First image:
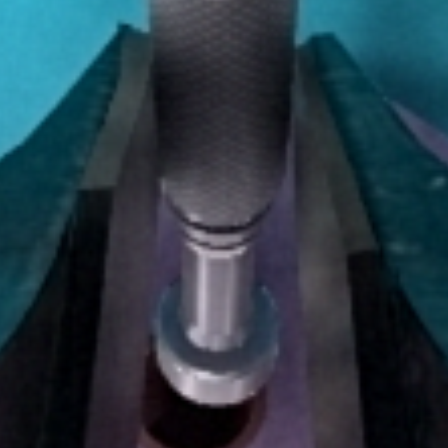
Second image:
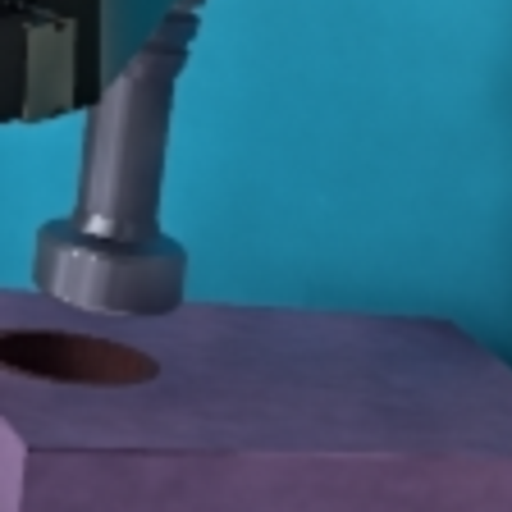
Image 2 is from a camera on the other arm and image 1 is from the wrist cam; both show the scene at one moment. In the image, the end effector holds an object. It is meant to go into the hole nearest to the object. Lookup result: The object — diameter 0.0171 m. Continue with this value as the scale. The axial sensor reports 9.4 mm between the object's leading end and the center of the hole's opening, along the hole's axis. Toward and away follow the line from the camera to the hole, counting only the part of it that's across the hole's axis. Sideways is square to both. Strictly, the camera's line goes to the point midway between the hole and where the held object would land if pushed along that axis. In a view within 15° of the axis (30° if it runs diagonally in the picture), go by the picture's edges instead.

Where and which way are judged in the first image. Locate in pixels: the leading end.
[216, 348]
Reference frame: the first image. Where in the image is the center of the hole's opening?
[193, 392]
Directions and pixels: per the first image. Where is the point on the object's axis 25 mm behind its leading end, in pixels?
[218, 251]
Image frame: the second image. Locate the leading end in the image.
[107, 296]
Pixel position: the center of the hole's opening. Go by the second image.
[66, 357]
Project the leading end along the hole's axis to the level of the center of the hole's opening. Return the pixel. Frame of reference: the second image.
[100, 361]
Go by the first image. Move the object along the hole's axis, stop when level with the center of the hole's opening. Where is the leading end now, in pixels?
[215, 380]
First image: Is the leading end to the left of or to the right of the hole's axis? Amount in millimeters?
3 mm right
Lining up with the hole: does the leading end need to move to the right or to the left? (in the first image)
Left
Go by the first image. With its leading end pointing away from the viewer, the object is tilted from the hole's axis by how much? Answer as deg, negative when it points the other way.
-0.2
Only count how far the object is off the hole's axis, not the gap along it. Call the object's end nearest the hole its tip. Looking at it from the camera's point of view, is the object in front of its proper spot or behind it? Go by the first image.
behind
